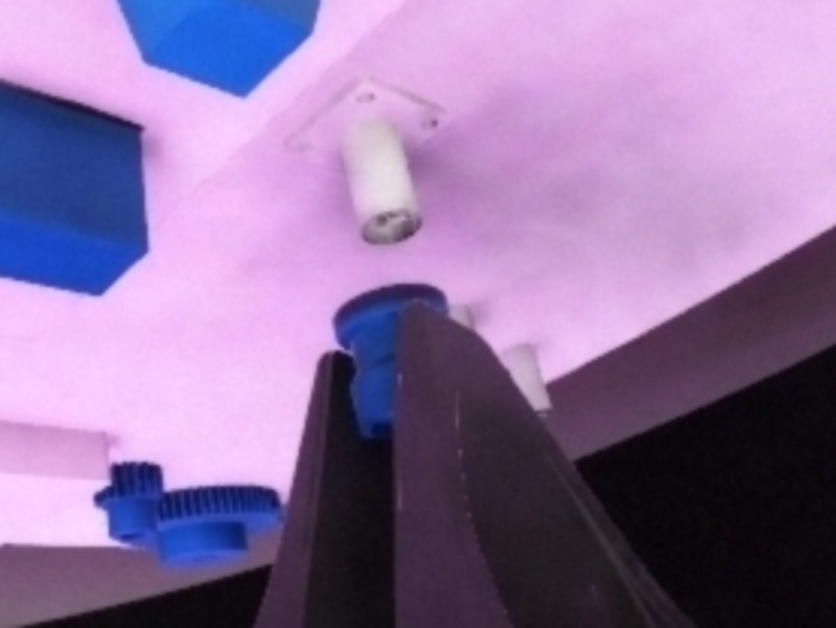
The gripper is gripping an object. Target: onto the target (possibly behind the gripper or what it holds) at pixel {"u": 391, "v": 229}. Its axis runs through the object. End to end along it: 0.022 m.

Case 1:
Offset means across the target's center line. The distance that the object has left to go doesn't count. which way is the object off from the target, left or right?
left

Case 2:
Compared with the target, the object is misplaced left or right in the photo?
Left

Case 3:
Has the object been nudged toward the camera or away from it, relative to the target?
Toward it

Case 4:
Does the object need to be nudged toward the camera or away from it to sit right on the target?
Away from it
